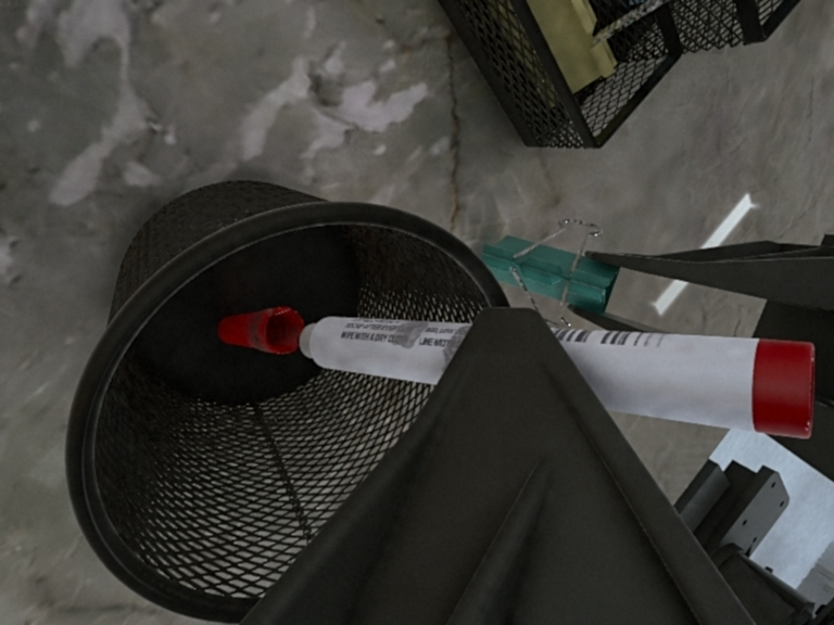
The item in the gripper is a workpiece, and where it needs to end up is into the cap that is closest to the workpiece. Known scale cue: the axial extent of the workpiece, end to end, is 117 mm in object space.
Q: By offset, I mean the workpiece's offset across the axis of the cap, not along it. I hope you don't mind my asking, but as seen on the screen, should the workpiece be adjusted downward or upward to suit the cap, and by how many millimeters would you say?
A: Upward, 2 mm
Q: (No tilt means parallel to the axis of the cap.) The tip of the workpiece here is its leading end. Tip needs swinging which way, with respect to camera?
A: Away from the camera.
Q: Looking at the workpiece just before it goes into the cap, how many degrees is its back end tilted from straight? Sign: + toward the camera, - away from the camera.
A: -2°
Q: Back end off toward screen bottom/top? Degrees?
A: Toward screen bottom, 2°
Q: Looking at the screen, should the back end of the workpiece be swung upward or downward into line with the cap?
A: upward
